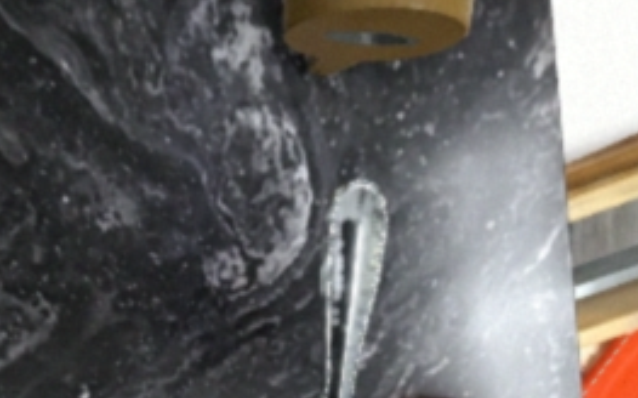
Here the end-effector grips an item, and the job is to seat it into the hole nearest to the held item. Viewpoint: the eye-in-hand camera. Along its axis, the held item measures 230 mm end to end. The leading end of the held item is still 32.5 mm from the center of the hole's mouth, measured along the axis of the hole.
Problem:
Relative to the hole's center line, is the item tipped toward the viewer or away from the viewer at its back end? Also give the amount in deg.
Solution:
Toward, 4°

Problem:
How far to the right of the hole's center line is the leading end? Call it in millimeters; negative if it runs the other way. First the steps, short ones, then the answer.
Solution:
Leading end at (361,178), hole at (372,39)
Gap along the axis ≈ 32.5 mm
Pushed straight in, it lands at (373,41)
Its miss has a component of 1.5 px to the right
Scale that way ≈ 3.89 px/mm
Offset = 1.5 / 3.89 = 0.4 mm
So: +0.4
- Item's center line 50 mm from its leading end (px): (343,346)
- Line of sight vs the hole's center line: 77°
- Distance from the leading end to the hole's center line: 2.5 mm
